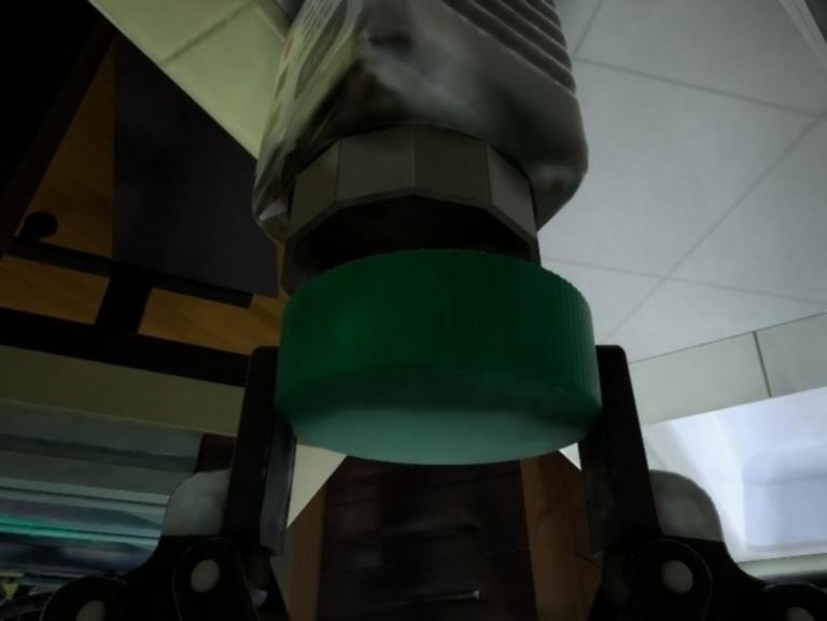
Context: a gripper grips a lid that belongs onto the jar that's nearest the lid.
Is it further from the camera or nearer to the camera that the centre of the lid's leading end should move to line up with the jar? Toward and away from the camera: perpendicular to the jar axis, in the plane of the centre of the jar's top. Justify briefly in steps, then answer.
Leading end at [435, 333], jar at [411, 284]
Gap along the axis ≈ 11.5 mm
Pushed straight on, it lands at [434, 291]
Its miss has a component of 7.2 px further from the camera
Scale that way ≈ 2.6 px/mm
Offset = 7.2 / 2.6 = 2.8 mm
Answer: Nearer
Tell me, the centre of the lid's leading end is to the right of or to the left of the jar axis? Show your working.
Leading end at [435, 333], jar at [411, 284]
Gap along the axis ≈ 11.5 mm
Pushed straight on, it lands at [434, 291]
Its miss has a component of 22.3 px to the right
Scale that way ≈ 4.34 px/mm
Offset = 22.3 / 4.34 = 5.1 mm
Answer: Right
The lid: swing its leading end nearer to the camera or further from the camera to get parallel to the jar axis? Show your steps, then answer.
If it were straight, the lid would be seen about 58° from end-on
It's seen about 64° from end-on
Its back end leans 64 - 58 = 6° further from the camera, so its leading end points nearer to the camera
Answer: Further
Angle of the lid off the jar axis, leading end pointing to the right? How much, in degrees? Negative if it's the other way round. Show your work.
Leading end at [435, 333]
20 mm back along its center line: [436, 421]
If it were straight, that would be at [437, 417]
The difference has a component of 1.2 px to the left
At about 4.92 px/mm, that's 1.2 / 4.92 = 0.2 mm
Its back end leans asin(0.2 / 20) = 1° that way, so its leading end points to the right
Answer: +1
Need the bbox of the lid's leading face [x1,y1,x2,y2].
[282, 247, 591, 388]
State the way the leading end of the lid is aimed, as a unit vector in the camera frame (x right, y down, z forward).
[0.01, -0.88, 0.48]
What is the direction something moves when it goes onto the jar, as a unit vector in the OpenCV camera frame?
[0.00, -0.82, 0.57]
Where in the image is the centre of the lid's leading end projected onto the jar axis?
[411, 327]
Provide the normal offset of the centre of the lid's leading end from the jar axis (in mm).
5.8
